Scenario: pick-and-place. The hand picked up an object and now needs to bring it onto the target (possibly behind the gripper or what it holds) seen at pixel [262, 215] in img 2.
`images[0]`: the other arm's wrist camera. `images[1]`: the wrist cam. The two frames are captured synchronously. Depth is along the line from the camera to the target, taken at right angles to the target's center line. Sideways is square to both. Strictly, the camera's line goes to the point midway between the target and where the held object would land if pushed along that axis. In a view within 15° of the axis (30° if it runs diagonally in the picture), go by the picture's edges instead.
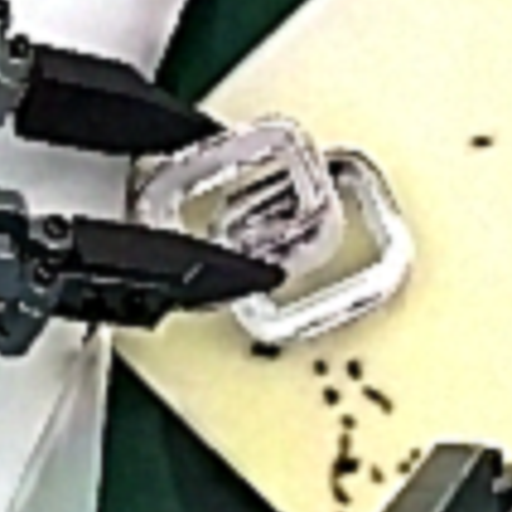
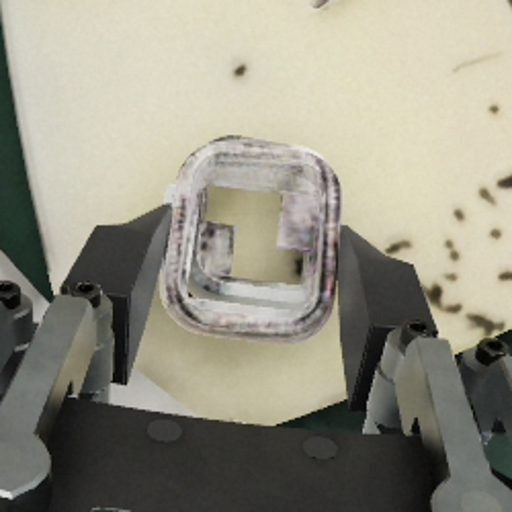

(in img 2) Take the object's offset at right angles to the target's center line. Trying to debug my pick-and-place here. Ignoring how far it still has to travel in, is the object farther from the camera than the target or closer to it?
Closer
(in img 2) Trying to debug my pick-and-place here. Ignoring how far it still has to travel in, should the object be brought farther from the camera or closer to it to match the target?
Farther
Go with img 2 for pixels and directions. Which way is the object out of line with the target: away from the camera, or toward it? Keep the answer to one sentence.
It is out of line toward the camera.
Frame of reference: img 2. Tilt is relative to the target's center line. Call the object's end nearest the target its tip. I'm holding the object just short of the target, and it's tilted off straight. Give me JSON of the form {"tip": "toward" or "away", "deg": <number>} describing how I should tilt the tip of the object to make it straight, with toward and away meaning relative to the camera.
{"tip": "toward", "deg": 4}
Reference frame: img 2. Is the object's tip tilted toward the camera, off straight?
No.
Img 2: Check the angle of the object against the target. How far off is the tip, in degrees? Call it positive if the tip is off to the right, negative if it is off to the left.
+6°
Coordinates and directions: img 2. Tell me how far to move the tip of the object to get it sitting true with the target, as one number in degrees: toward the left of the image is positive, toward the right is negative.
6°
